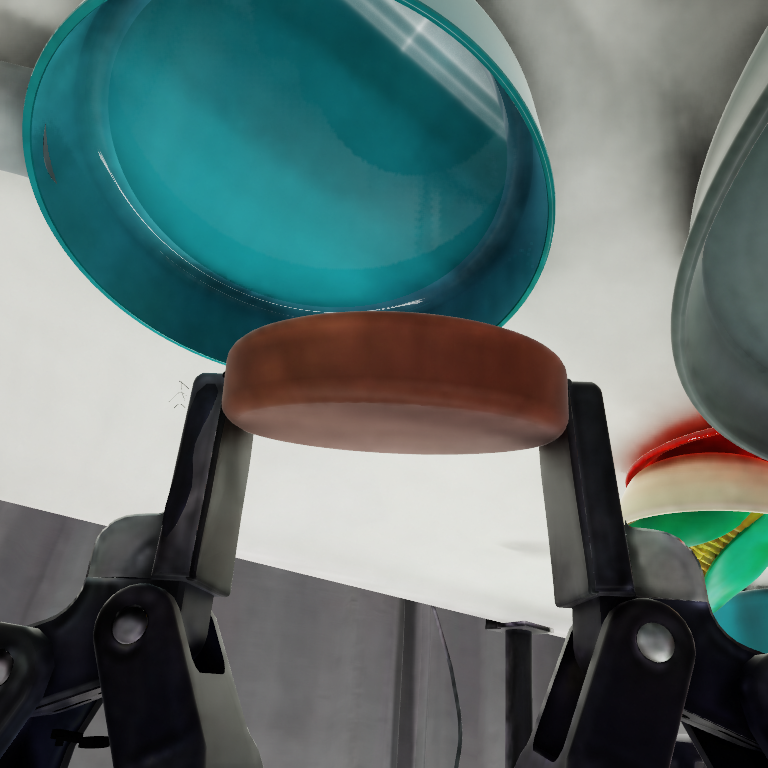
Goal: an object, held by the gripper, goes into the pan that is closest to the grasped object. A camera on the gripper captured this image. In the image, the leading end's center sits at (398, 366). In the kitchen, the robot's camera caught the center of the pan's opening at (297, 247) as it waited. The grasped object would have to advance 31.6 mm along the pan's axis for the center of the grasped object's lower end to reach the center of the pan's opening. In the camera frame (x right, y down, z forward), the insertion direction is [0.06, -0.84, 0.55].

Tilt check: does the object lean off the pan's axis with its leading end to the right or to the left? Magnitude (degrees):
Left, 3°
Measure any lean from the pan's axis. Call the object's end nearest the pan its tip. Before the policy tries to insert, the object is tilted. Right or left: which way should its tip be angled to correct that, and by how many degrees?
Right, 3 degrees
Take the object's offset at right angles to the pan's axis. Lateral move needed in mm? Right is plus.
-24.4 mm
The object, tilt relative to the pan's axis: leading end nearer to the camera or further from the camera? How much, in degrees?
Nearer, 19°
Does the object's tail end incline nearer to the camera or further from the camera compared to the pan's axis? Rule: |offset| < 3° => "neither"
Further
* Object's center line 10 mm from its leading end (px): (396, 416)
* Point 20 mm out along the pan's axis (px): (283, 314)
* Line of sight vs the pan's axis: 45°
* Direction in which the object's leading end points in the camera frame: [0.05, -0.97, 0.24]
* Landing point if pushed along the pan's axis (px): (404, 253)
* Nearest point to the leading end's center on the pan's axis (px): (274, 359)
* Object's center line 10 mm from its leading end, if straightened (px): (396, 410)
